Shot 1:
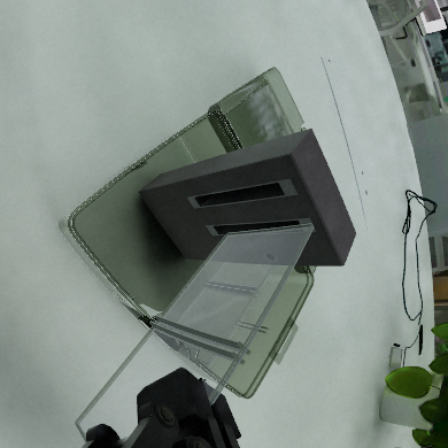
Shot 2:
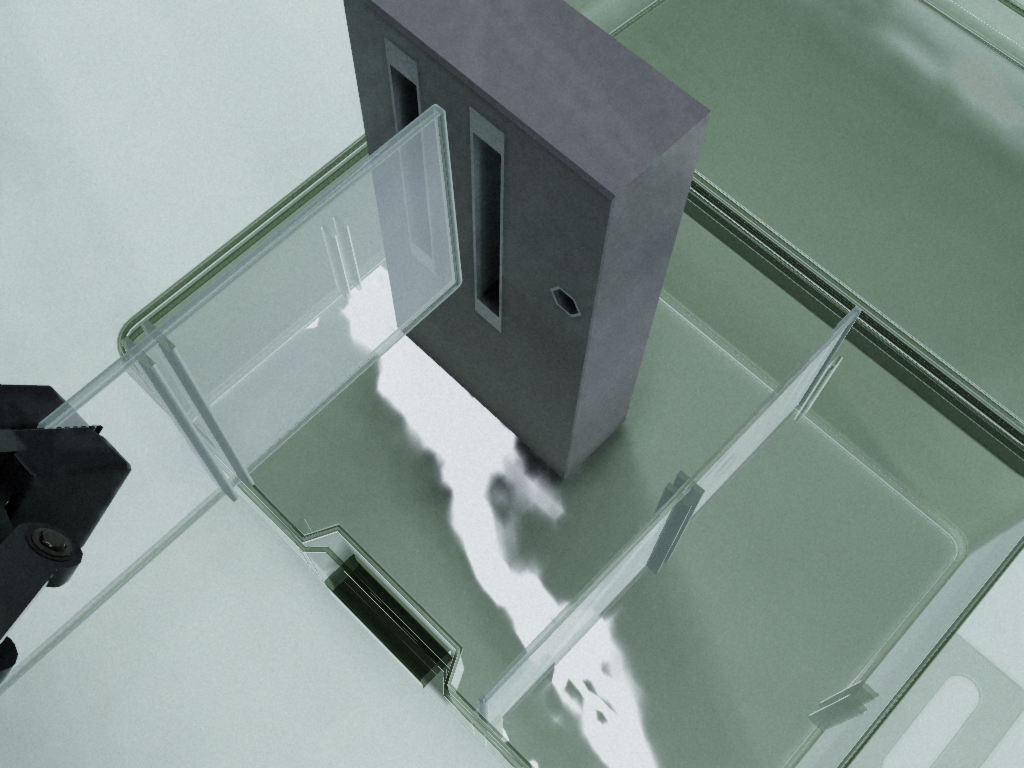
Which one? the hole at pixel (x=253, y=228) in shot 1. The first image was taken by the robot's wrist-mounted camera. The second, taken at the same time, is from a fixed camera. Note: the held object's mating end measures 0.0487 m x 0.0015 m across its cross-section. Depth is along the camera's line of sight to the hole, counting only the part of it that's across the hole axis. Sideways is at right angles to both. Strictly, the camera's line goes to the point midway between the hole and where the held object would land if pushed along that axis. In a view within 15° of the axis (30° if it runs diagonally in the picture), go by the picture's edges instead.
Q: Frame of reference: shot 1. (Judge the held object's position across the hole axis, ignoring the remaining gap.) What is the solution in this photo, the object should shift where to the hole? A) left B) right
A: A

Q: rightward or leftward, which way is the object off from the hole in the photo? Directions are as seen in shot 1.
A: rightward

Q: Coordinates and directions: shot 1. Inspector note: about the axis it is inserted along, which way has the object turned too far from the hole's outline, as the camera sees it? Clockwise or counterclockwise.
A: counterclockwise

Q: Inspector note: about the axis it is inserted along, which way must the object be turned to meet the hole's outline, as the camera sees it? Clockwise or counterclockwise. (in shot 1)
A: clockwise

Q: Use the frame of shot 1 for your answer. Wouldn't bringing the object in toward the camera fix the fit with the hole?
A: No
